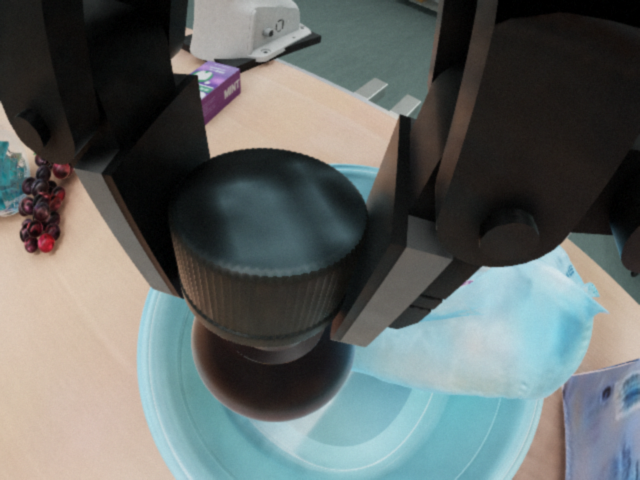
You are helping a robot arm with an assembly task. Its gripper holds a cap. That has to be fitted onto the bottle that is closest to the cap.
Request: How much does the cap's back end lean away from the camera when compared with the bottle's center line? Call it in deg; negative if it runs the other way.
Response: 13
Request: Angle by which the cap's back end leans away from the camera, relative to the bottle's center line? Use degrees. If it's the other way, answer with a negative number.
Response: 13
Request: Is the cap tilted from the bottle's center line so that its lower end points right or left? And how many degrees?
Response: 3 degrees left
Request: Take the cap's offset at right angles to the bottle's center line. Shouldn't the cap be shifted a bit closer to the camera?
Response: No
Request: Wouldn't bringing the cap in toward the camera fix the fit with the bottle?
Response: No
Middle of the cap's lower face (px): (264, 271)
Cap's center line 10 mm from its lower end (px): (267, 232)
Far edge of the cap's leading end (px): (263, 215)
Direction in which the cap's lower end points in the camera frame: [-0.17, 0.70, 0.70]
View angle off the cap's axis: 39 degrees
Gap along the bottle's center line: 36.1 mm
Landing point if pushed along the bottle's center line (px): (267, 325)
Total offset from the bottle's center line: 5.3 mm
